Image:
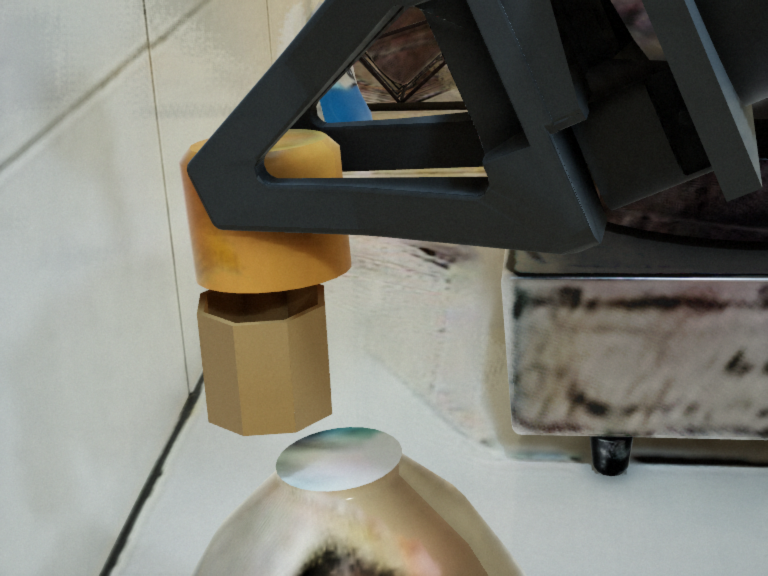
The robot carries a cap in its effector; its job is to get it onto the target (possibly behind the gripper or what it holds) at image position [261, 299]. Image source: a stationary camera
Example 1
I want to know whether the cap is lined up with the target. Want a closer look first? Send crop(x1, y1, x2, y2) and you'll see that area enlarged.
crop(130, 140, 370, 380)
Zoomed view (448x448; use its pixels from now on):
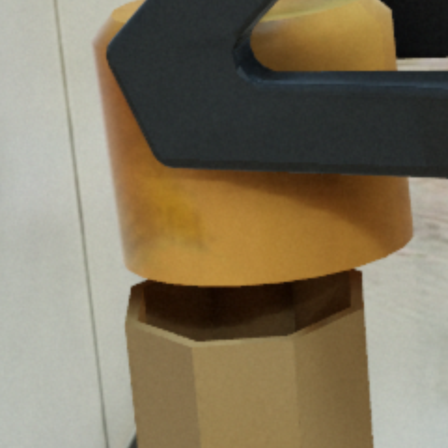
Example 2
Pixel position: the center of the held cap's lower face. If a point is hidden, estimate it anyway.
(268, 244)
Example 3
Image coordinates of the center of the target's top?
(245, 296)
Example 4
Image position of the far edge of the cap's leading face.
(265, 208)
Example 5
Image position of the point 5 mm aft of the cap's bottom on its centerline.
(264, 202)
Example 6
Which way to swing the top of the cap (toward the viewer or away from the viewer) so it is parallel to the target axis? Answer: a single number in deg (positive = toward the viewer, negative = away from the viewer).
6
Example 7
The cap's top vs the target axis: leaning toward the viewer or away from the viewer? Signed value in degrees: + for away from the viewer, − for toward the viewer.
6
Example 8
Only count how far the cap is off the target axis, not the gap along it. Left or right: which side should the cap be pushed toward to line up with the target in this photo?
left
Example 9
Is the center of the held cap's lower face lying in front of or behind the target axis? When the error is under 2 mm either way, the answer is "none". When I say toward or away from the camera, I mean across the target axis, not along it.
Behind
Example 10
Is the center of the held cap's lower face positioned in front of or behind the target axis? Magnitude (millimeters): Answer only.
6.9 mm behind
